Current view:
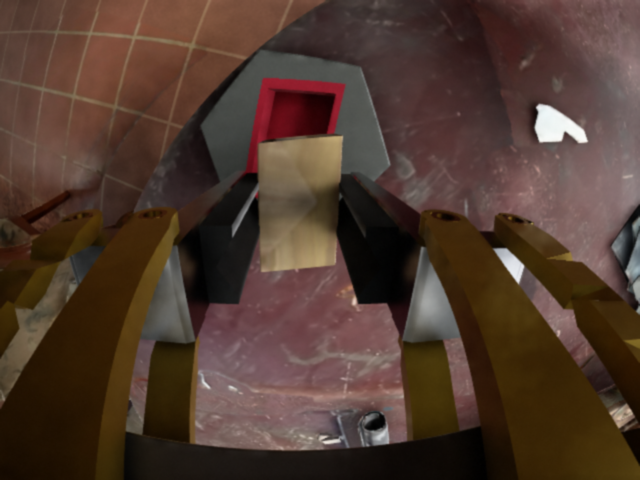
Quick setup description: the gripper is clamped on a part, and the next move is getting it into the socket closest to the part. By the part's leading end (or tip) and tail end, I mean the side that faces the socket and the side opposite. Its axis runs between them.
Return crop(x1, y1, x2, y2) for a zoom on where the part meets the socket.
crop(200, 40, 510, 350)
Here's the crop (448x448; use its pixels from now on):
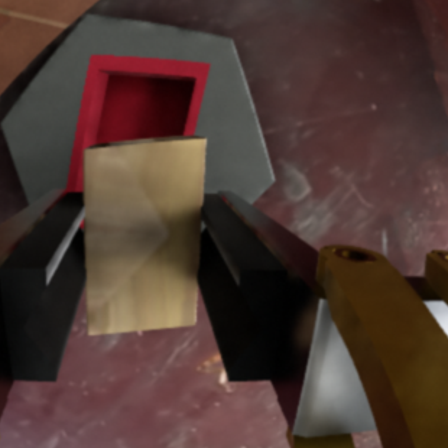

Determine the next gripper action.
Tilt the part's tail end 10.2° left, pivoting on its leading end. Roll it 10.2° clockwise, as seen from its tail end. Shift the part 8.7 mm left and 21.3 mm toward the top of the picture. Then slide it straight in.
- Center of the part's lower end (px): (142, 218)
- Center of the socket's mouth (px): (130, 146)
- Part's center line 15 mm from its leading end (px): (142, 229)
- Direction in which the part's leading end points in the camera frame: [-0.07, -0.36, 0.93]
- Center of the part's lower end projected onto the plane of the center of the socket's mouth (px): (154, 203)
